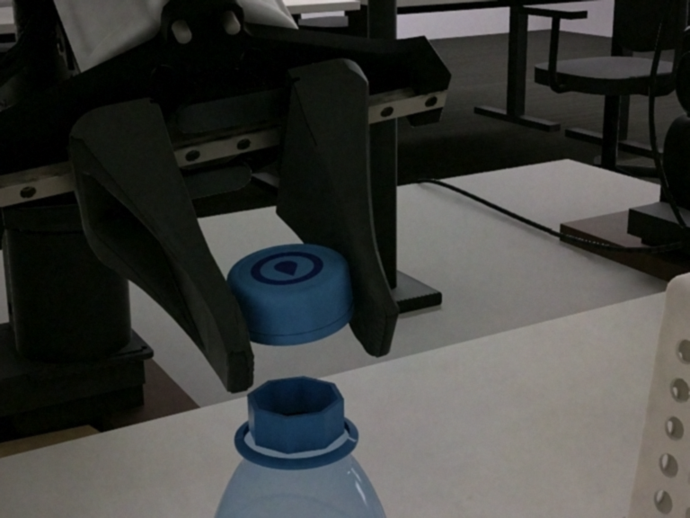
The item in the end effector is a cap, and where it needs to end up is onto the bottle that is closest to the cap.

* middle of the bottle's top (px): (295, 396)
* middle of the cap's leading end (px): (292, 314)
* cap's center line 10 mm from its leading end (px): (288, 279)
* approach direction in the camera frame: [0.02, 0.95, 0.31]
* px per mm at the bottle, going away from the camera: 1.7
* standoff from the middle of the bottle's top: 23 mm
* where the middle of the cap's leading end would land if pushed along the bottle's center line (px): (295, 396)

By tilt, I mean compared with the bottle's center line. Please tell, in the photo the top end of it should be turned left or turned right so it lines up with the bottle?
right

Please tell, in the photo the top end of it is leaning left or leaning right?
left

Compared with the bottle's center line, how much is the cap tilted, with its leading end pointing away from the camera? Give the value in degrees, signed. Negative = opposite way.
7

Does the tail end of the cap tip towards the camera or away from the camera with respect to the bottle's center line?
towards
